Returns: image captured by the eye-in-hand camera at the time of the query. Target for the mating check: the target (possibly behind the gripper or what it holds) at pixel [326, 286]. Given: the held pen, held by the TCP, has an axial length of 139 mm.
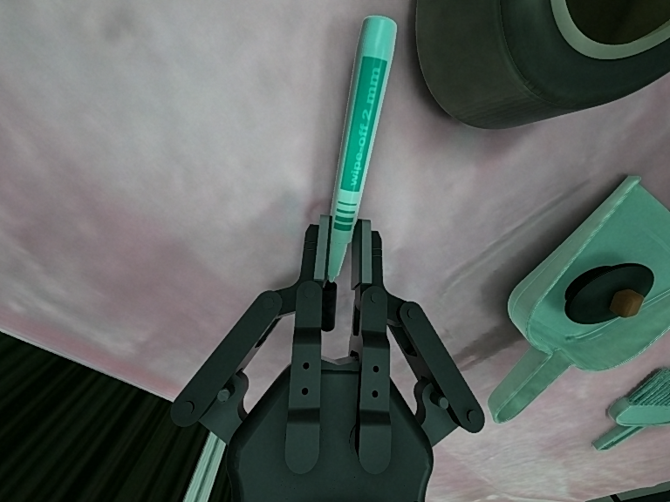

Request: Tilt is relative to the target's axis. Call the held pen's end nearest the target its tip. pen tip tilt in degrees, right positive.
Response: -9
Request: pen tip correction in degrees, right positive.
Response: 9
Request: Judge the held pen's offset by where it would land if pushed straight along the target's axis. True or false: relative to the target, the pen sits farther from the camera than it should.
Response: False
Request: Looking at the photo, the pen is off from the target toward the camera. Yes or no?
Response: Yes
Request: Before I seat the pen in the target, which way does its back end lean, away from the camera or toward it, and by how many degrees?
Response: Toward the camera, by 3 degrees.
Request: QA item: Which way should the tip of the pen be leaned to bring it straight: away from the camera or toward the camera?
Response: The tip should be leaned 3° toward the camera.
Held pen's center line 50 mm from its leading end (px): (343, 219)
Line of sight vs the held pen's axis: 51°
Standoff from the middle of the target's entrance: 6.6 mm
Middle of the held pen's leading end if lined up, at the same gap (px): (326, 278)
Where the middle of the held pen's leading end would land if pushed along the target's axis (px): (331, 288)
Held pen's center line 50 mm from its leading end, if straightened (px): (330, 217)
